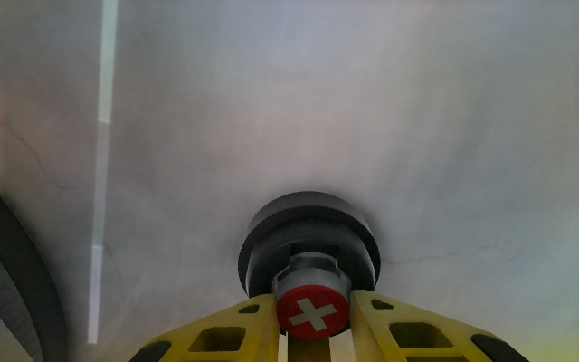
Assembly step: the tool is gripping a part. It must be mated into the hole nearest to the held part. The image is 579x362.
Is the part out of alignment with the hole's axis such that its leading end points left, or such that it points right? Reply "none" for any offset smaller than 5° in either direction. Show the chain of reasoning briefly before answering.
Leading end at (311, 293)
10 mm back along its center line: (312, 320)
If it were straight, that would be at (313, 318)
The difference has a component of 1.0 px left
At about 3.49 px/mm, that's 1.0 / 3.49 = 0.3 mm
Its tail end leans asin(0.3 / 10) = 2° that way, so its leading end points right
So: none

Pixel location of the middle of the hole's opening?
(311, 288)

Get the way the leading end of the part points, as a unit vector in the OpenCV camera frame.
[0.02, -0.45, 0.89]

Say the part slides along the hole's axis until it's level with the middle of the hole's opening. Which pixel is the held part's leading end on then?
(310, 287)

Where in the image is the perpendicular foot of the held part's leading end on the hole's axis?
(312, 294)
